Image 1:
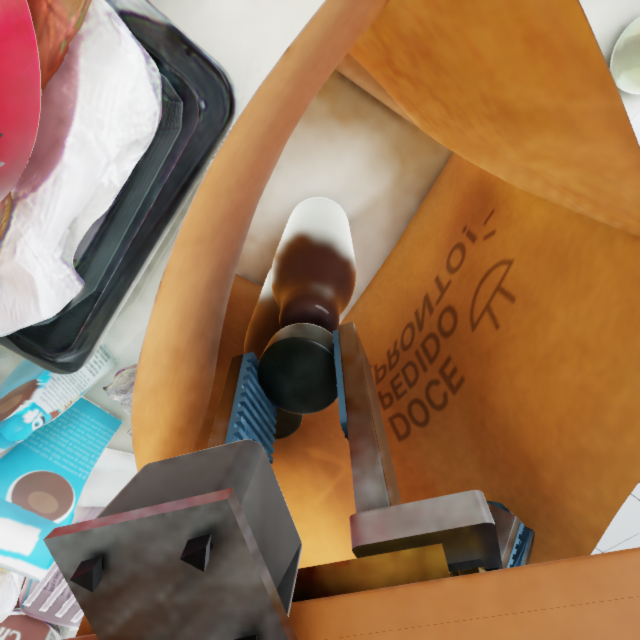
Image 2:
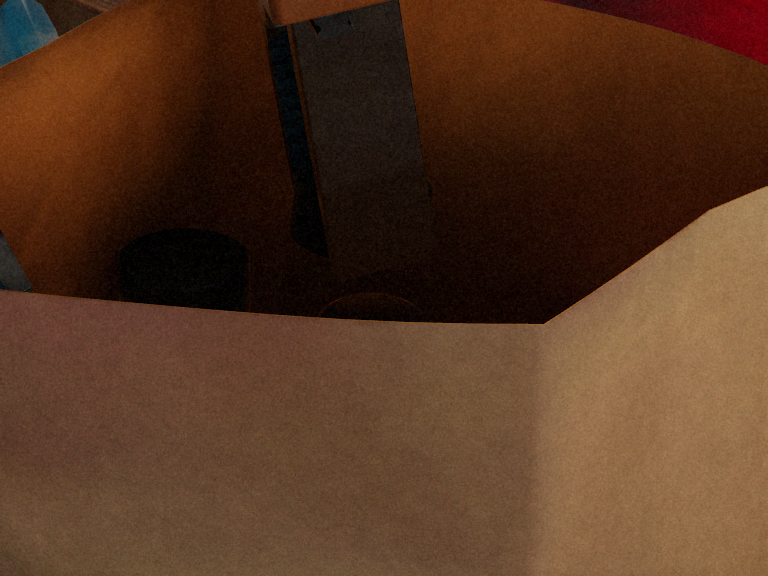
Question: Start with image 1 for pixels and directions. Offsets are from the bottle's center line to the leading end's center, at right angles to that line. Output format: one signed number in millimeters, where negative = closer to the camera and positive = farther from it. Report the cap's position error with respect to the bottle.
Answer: 3.2
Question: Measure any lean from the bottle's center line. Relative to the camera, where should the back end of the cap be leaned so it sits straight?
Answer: Away from the camera
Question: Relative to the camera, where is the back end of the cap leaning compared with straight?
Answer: Toward the camera
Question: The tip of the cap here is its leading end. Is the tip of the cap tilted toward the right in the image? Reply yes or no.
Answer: yes
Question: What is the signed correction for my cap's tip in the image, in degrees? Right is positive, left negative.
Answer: -6°
